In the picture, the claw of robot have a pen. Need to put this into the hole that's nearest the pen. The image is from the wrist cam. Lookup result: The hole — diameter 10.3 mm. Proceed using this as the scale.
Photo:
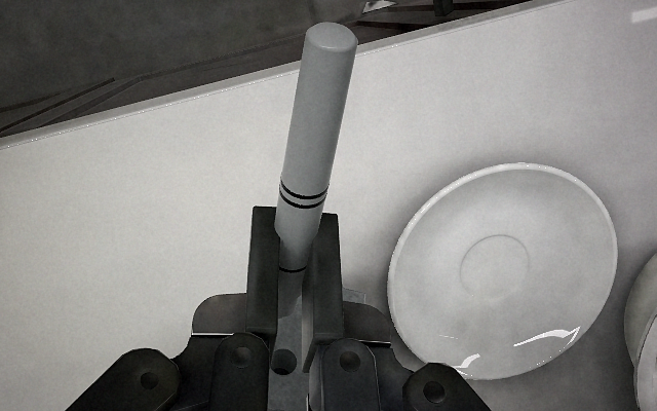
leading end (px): (279, 316)
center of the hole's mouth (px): (283, 361)
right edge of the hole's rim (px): (296, 364)
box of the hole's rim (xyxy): [269, 348, 296, 375]
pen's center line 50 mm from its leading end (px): (296, 214)
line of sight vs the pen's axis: 31°
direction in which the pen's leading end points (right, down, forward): [-0.15, 0.67, 0.73]
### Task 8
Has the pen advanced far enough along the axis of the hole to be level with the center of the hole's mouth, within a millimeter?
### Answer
no
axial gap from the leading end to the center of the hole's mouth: 33.3 mm
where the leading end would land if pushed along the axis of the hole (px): (271, 360)
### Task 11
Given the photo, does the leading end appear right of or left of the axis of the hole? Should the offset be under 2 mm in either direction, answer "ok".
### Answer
left
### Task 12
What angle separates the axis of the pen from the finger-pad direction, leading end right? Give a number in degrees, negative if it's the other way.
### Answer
1
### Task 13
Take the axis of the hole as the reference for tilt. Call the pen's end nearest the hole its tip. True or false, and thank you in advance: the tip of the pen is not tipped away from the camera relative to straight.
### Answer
True
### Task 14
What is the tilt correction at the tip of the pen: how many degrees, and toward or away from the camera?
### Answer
2° away from the camera
